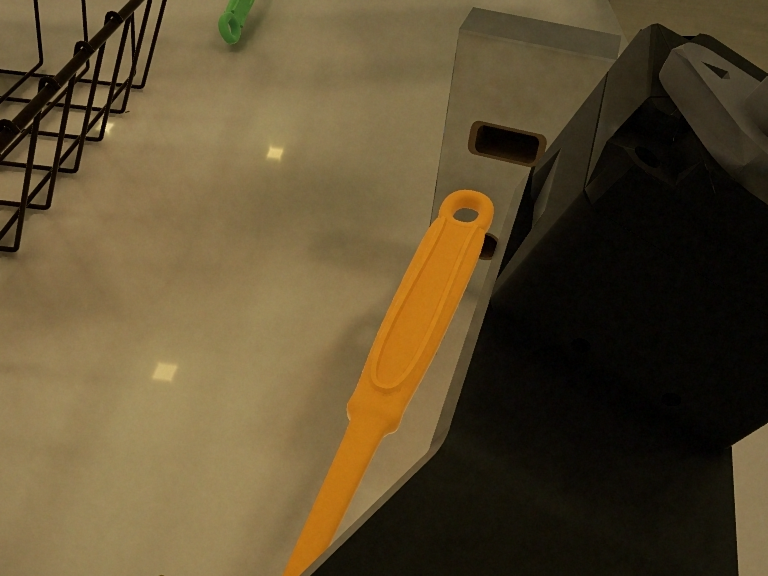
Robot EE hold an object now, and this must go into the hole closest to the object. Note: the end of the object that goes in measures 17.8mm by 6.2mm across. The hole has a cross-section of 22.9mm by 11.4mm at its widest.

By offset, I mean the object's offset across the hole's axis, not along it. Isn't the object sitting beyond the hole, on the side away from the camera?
Yes
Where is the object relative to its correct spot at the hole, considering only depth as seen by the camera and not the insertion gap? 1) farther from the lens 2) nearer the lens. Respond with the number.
1
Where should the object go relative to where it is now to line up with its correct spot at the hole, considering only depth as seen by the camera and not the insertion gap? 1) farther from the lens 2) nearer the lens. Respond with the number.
2
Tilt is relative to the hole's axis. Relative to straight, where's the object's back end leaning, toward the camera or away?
It's leaning away from the camera.
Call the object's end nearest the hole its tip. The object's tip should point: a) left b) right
a
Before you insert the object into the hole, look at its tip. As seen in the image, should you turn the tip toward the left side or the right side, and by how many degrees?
The left side, 2 degrees
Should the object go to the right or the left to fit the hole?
It should go to the right.
